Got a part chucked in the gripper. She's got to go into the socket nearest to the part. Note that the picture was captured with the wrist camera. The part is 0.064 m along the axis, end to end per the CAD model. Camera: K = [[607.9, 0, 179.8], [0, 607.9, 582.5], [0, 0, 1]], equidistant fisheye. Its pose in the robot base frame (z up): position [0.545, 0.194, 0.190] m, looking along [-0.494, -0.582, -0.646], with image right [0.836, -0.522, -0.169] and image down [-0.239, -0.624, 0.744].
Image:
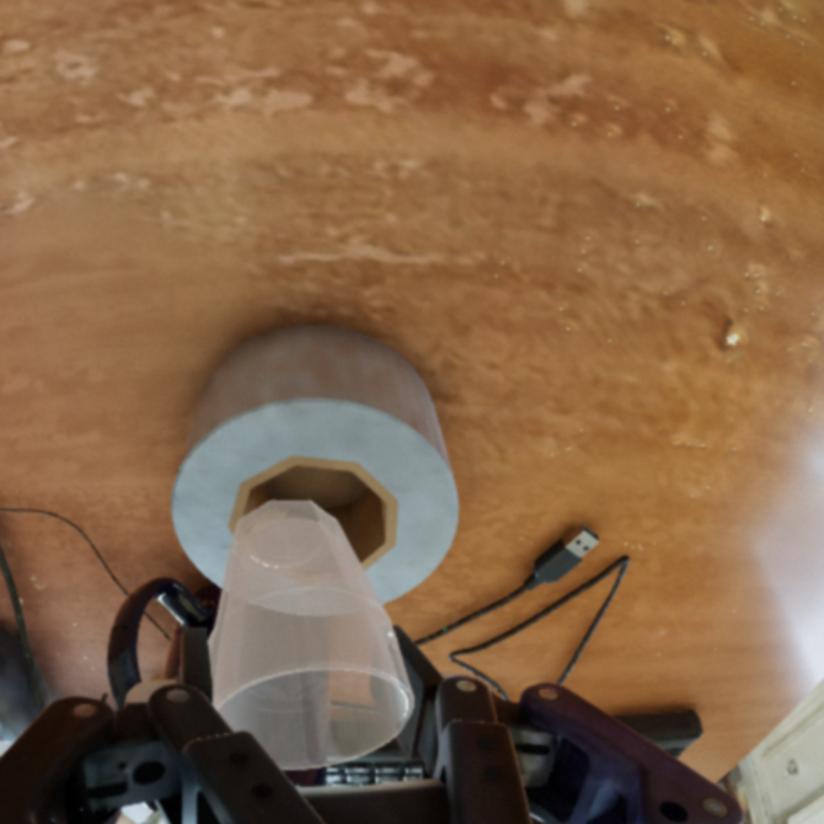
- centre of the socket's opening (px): x=314, y=525
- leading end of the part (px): x=285, y=539
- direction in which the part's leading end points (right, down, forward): [0.01, -0.74, 0.67]
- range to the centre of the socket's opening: 19.3 cm
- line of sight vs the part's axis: 44°
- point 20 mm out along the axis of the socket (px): x=313, y=571
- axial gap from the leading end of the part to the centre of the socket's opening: 8.7 mm
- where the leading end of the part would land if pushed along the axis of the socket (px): x=286, y=519

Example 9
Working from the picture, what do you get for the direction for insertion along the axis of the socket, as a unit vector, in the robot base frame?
[0.00, 0.00, -1.00]

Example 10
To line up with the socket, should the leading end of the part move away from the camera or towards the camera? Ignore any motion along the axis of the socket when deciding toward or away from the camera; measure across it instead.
away

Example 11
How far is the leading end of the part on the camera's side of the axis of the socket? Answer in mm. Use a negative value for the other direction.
+1.6

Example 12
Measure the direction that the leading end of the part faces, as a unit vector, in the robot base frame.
[-0.15, 0.06, -0.99]

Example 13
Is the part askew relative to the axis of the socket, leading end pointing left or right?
left

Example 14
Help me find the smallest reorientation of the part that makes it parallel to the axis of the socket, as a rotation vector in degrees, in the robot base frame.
[-4, -8, 0]

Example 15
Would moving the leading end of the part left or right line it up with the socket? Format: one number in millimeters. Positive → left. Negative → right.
-8.9

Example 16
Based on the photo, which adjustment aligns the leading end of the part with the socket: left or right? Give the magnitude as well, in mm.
right, 8.9 mm

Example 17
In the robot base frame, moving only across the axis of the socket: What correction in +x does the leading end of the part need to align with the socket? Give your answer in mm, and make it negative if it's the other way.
+7.3
